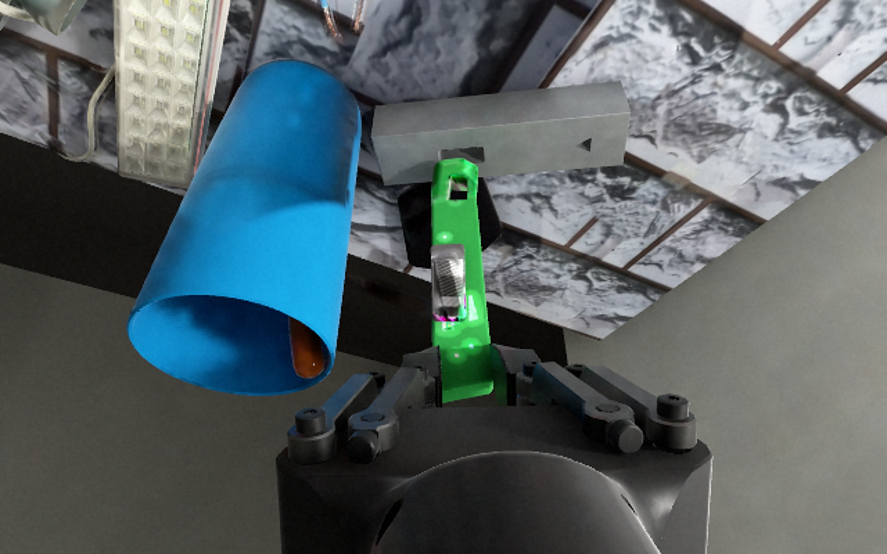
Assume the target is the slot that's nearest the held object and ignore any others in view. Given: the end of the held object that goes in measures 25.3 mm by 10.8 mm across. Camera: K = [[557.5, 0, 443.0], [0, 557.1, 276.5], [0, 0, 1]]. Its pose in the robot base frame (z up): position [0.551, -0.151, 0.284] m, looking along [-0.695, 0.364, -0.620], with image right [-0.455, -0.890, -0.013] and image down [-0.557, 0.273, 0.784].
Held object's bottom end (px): (454, 164)
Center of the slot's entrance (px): (461, 156)
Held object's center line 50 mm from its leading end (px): (455, 223)
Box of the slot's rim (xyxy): [437, 146, 485, 166]
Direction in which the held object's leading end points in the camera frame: [0.01, -0.75, 0.67]
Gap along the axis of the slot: 6.8 mm
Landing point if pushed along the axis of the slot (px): (454, 156)

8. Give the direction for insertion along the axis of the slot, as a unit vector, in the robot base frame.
[0.00, 0.00, -1.00]

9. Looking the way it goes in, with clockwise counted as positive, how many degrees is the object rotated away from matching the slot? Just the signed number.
+6

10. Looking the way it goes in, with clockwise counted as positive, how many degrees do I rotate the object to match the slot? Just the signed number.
-6

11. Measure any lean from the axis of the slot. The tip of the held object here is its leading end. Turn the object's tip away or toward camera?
toward

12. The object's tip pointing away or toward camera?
away

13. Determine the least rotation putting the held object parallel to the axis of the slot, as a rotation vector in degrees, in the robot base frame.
[-2, -3, 0]

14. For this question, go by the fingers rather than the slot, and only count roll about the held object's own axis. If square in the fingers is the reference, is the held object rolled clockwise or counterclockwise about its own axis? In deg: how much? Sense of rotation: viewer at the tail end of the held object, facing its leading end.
0°

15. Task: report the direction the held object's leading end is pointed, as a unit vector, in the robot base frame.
[-0.05, 0.03, -1.00]
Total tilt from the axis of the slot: 4°
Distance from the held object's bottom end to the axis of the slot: 3.8 mm
